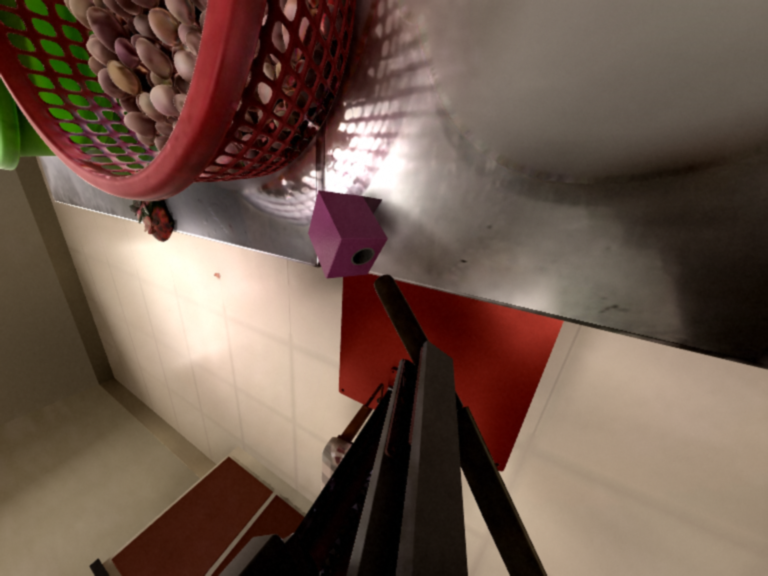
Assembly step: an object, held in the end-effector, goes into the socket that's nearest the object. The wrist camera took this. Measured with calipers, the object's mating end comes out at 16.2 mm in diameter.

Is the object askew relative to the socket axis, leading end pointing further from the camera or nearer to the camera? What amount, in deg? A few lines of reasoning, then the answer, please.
If it were straight, the object would be seen about 63° from end-on
It's seen about 62° from end-on
Its rear end leans 63 - 62 = 1° nearer to the camera, so its leading end points further from the camera
So: further, 1 degree
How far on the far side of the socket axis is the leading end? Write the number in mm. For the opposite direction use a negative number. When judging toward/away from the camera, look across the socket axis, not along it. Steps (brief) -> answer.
Leading end at x=382, y=279, socket at x=363, y=256
Gap along the axis ≈ 25.0 mm
Pushed straight in, it lands at x=369, y=255
Its miss has a component of 1.3 px further from the camera
Scale that way ≈ 0.72 px/mm
Offset = 1.3 / 0.72 = 1.8 mm
So: +1.8
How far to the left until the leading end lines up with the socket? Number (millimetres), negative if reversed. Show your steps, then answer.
Leading end at x=382, y=279, socket at x=363, y=256
Gap along the axis ≈ 25.0 mm
Pushed straight in, it lands at x=369, y=255
Its miss has a component of 6.2 px to the right
Scale that way ≈ 1.25 px/mm
Offset = 6.2 / 1.25 = 5.0 mm
So: +5.0
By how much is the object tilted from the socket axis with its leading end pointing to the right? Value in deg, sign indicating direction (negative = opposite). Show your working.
Leading end at x=382, y=279
50 mm back along its center line: x=413, y=338
If it were straight, that would be at x=413, y=339
The difference has a component of 0.6 px to the right
At about 1.52 px/mm, that's 0.6 / 1.52 = 0.4 mm
Its rear end leans asin(0.4 / 50) = 0° that way
So: 0
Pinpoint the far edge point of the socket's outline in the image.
x=365, y=261
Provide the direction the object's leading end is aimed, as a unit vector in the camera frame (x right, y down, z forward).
[-0.42, -0.79, 0.44]
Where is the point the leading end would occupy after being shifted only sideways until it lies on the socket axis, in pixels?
x=375, y=281
